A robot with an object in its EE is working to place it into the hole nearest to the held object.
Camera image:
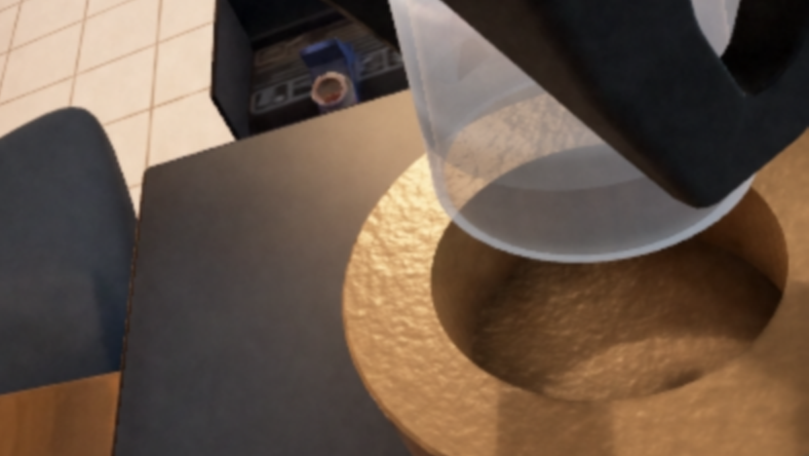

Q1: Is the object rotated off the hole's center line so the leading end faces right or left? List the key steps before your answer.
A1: Leading end at (582,157)
10 mm back along its center line: (573,98)
If it were straight, that would be at (564,104)
The difference has a component of 10.9 px right
At about 9.53 px/mm, that's 10.9 / 9.53 = 1.1 mm
Its top leans asin(1.1 / 10) = 6° that way, so its leading end points left
Final answer: Left
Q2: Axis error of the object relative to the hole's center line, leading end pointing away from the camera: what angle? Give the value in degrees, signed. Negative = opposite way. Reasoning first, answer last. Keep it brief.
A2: Leading end at (582,157)
10 mm back along its center line: (573,98)
If it were straight, that would be at (564,104)
The difference has a component of 3.9 px away from the camera
At about 5.93 px/mm, that's 3.9 / 5.93 = 0.7 mm
Its top leans asin(0.7 / 10) = 4° that way, so its leading end points towards the camera
Final answer: -4
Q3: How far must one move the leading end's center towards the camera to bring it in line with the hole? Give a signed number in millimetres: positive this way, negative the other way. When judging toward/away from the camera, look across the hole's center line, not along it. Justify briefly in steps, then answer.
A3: Leading end at (582,157), hole at (591,261)
Gap along the axis ≈ 10.0 mm
Pushed straight in, it lands at (599,206)
Its miss has a component of 52.5 px away from the camera
Scale that way ≈ 6.24 px/mm
Offset = 52.5 / 6.24 = 8.4 mm
Final answer: 8.4
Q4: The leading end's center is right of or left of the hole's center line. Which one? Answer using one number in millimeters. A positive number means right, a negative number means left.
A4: 3.1
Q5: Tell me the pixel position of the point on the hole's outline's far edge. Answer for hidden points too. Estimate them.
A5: (553,153)
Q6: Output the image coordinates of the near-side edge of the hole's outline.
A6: (639,397)
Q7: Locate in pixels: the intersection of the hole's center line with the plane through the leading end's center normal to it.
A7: (573,214)
